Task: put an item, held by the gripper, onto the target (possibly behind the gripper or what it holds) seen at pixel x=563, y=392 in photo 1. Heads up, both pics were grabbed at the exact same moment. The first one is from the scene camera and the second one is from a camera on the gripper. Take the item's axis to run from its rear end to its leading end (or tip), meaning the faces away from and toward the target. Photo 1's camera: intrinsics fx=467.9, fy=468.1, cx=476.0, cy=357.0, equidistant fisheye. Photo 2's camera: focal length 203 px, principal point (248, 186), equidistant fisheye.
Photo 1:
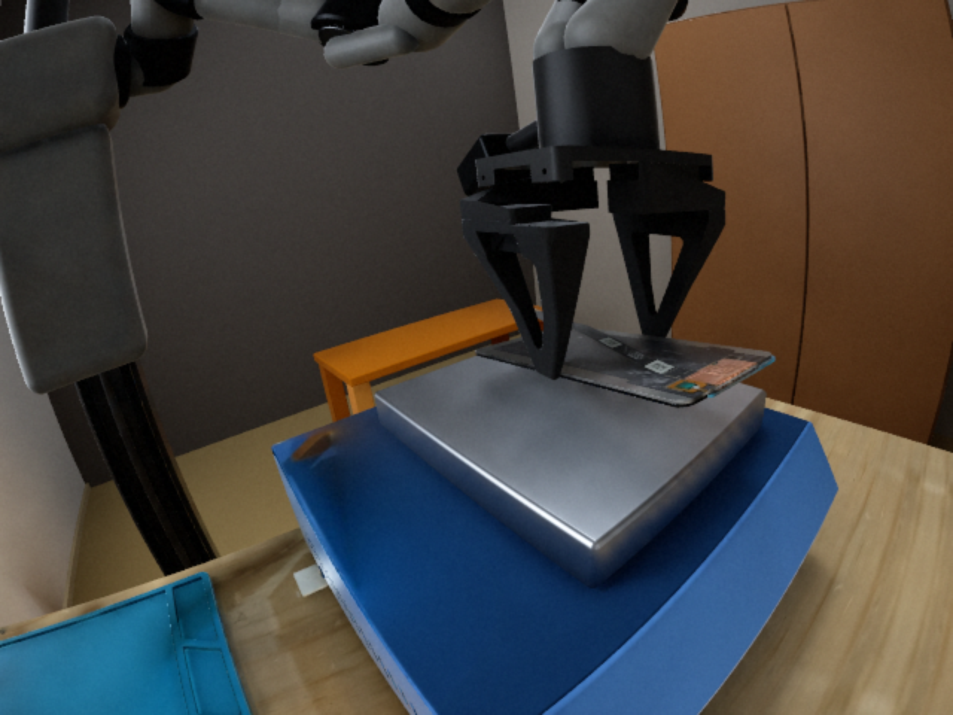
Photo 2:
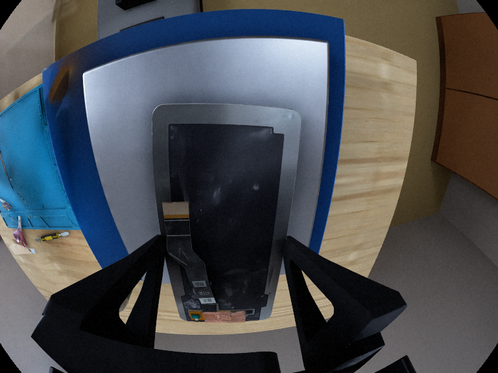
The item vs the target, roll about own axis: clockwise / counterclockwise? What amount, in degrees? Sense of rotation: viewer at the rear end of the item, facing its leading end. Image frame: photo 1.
5 degrees clockwise
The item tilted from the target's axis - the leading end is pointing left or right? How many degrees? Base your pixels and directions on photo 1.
4 degrees right
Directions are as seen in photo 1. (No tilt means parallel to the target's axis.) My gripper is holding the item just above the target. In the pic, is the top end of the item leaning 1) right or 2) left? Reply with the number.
2
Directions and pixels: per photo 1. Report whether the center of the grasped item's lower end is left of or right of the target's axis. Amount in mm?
24.4 mm right
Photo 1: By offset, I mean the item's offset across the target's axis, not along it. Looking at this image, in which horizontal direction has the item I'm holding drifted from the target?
To the right.
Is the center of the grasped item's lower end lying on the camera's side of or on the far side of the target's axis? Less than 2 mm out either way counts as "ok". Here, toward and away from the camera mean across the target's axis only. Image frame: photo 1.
Camera's side
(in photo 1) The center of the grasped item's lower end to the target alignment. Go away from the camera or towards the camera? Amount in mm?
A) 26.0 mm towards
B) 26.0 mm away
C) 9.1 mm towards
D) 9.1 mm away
D
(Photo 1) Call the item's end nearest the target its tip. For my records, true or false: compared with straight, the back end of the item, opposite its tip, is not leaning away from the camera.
False
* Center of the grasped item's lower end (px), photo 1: (607, 356)
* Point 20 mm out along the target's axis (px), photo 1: (561, 359)
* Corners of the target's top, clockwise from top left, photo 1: (369, 389), (548, 328), (776, 391), (594, 546)
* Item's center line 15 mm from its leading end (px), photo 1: (604, 327)
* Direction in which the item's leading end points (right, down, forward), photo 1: [0.16, 0.96, 0.23]
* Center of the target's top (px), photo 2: (205, 193)
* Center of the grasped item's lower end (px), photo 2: (224, 246)
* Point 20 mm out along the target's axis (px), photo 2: (202, 210)
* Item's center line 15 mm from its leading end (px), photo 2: (225, 262)
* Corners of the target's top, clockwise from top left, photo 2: (80, 64), (330, 41), (302, 276), (142, 283)
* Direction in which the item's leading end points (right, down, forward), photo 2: [-0.12, -0.32, 0.94]
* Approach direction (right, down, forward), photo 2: [-0.10, -0.44, 0.89]
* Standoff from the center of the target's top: 24.3 mm
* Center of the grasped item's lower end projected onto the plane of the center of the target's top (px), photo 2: (224, 222)
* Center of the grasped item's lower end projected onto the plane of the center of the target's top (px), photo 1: (607, 398)
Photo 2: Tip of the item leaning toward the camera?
No
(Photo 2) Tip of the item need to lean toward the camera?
Yes
